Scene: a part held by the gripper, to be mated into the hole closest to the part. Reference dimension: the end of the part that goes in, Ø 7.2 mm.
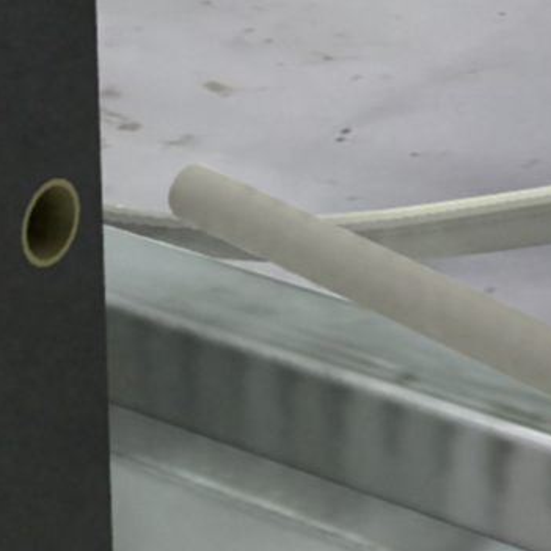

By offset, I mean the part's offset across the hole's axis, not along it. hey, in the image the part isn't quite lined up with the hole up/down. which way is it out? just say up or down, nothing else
up

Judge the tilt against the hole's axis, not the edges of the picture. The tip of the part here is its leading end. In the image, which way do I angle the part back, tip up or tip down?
Tip down

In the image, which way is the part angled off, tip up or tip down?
Tip up

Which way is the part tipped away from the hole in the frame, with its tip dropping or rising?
rising
